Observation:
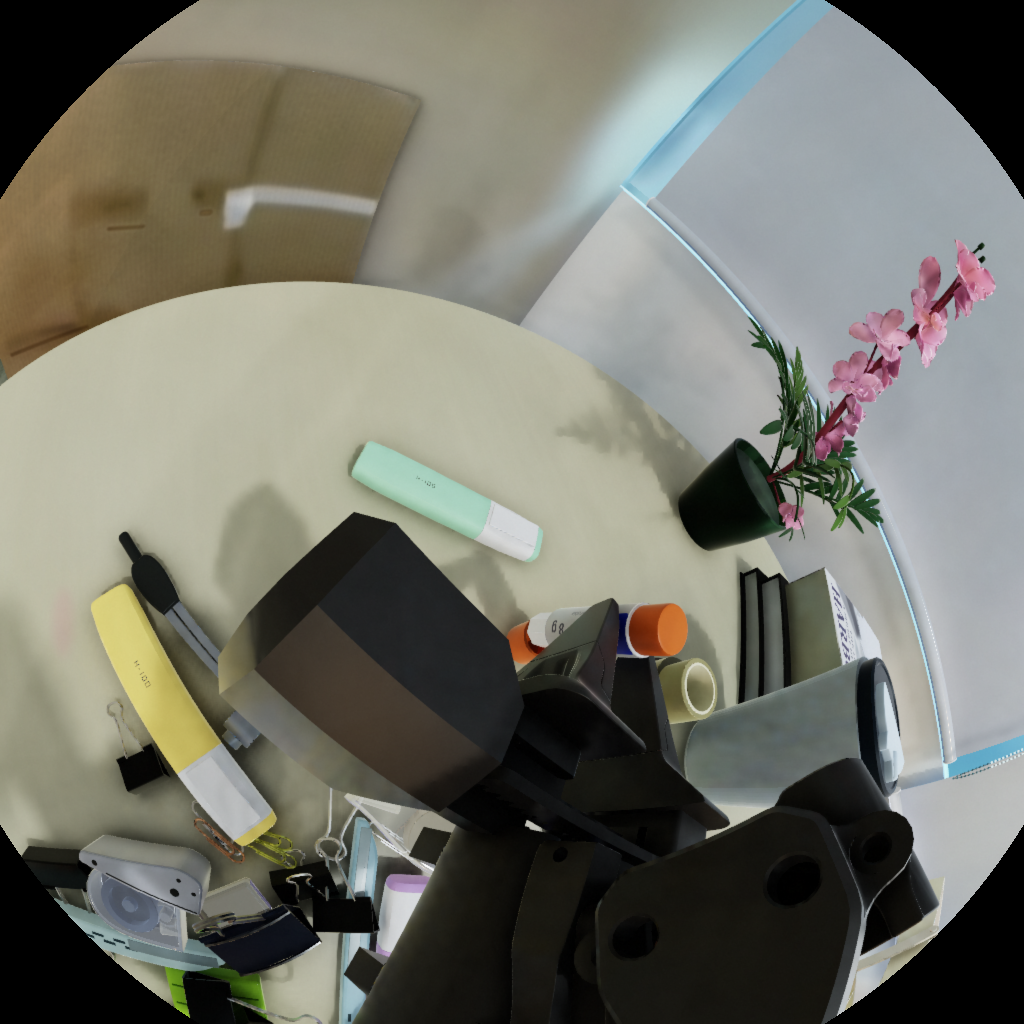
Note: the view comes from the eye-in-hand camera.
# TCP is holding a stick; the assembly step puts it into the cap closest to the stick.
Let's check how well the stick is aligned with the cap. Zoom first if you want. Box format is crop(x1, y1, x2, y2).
crop(480, 580, 580, 680)
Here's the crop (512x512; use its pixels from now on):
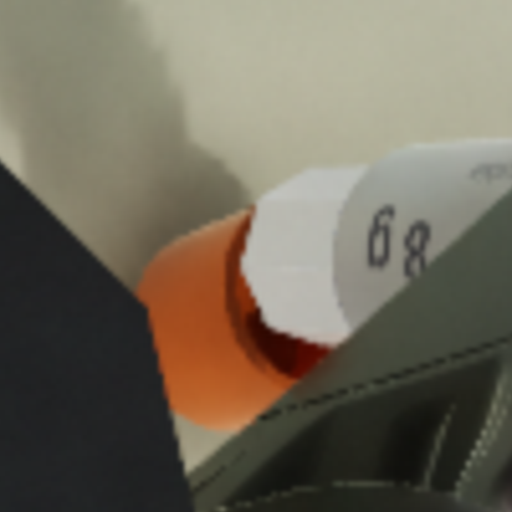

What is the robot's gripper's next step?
Tilt the stick's tail end 13° up in the image and 4° farther from the camera, pivoting on its leading end. Move the stick 0.004 m down in the image and 0.003 m farther from the camera. Then slide it straight in.
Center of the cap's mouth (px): [316, 297]
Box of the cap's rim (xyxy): [236, 207, 392, 388]
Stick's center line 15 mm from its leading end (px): [414, 258]
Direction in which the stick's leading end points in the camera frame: [-0.52, 0.22, 0.83]
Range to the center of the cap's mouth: 20.9 cm
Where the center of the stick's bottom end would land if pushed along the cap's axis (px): [278, 271]
